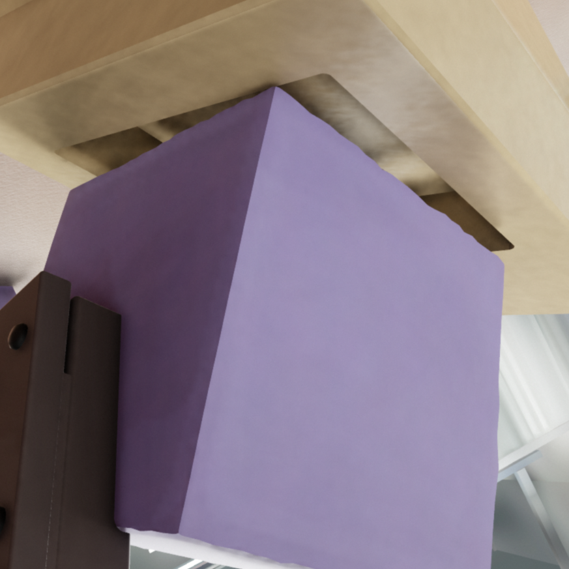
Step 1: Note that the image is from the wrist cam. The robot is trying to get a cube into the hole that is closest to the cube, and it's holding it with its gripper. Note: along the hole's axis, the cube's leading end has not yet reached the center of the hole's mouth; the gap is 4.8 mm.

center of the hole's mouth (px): (288,201)
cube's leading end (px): (283,224)
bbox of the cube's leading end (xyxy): [68, 78, 510, 306]
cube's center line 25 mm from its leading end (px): (257,350)
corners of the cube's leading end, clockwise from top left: (68,188), (276,78), (510,261), (287,306)
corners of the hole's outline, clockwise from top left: (50,151), (327,71), (518,249), (267,269)
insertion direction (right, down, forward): [0.18, -0.94, 0.28]
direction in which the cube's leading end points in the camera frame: [0.19, -0.90, 0.38]
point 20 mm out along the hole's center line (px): (269,302)
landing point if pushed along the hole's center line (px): (287,200)
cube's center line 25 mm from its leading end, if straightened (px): (259,355)
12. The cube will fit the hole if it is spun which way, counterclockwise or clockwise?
clockwise
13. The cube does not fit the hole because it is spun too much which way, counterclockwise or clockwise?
counterclockwise
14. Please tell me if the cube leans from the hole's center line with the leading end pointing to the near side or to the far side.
far side
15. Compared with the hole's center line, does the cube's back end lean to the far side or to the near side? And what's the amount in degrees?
6° to the near side
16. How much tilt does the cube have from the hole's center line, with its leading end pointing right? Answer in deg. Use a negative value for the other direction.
+1
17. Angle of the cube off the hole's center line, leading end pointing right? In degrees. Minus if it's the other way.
+1
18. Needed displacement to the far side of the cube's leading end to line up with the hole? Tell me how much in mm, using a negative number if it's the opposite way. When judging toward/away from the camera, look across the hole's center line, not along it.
0
